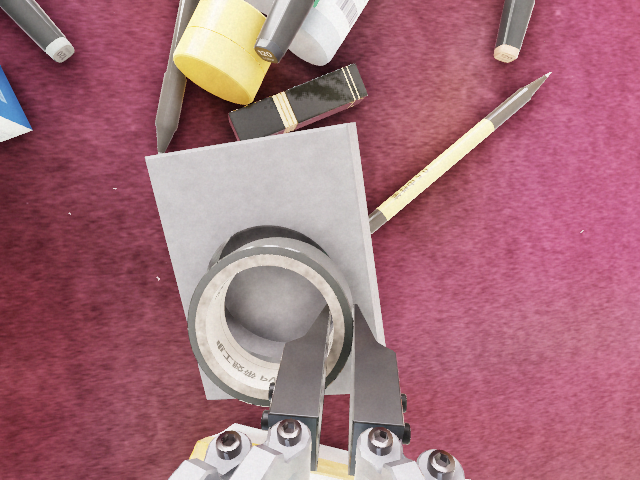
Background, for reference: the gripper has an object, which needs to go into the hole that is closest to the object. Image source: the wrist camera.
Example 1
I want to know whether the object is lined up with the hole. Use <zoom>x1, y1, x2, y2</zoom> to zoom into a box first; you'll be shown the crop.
<zoom>200, 160, 450, 410</zoom>
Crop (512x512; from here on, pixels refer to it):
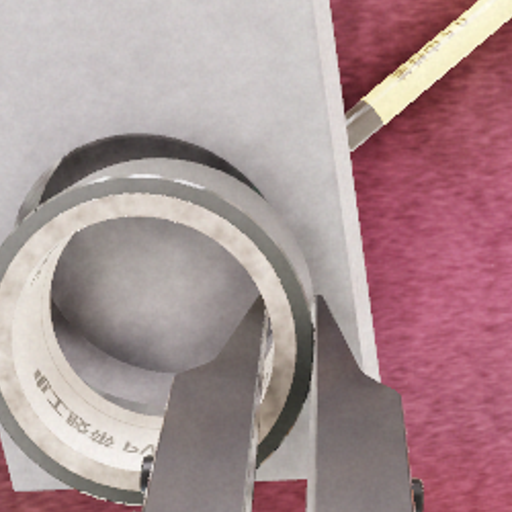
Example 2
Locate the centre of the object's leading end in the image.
(162, 307)
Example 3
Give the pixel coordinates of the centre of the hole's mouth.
(148, 275)
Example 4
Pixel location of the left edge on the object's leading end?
(15, 301)
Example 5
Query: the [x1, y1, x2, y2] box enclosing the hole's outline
[10, 134, 293, 404]
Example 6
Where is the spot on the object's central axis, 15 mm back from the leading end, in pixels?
(148, 332)
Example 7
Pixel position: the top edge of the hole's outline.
(144, 133)
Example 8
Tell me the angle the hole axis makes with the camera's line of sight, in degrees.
28
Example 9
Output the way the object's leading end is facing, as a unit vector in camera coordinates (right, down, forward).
[0.07, -0.13, 0.99]
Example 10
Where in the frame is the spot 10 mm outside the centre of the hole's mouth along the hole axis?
(134, 295)
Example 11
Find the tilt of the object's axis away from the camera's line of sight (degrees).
19
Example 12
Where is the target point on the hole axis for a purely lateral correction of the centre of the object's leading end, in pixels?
(137, 292)
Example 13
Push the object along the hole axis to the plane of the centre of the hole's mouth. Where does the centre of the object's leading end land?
(173, 289)
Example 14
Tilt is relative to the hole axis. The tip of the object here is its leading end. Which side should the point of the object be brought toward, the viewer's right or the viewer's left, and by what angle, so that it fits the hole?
The viewer's right, 5°
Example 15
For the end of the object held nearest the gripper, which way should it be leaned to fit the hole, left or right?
left
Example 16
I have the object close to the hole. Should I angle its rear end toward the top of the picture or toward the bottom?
Bottom
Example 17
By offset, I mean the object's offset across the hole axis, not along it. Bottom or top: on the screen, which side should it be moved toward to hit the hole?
top
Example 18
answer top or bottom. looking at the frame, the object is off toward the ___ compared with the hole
bottom
